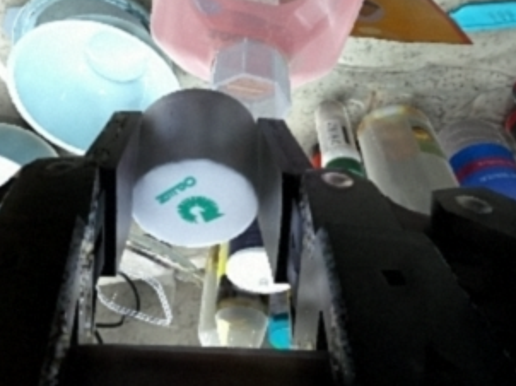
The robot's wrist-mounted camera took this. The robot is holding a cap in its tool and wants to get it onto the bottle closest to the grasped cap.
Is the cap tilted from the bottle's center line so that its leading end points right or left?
Left
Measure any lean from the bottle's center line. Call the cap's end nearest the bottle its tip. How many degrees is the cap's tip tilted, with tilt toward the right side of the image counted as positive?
-6°
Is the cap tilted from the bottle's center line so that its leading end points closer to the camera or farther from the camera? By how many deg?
Farther, 4°
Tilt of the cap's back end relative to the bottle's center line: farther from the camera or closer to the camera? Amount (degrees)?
Closer, 4°
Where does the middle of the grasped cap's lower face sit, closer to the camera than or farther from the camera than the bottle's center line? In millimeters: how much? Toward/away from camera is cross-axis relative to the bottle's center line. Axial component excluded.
Closer, 4.5 mm
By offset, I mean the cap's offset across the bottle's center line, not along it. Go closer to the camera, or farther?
Farther.
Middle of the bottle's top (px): (247, 107)
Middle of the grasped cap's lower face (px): (197, 137)
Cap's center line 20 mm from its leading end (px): (195, 195)
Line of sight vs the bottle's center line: 41°
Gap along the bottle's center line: 19.4 mm
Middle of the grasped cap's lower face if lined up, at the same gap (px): (244, 154)
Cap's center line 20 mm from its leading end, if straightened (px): (186, 198)
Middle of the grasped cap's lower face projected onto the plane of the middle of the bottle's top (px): (205, 91)
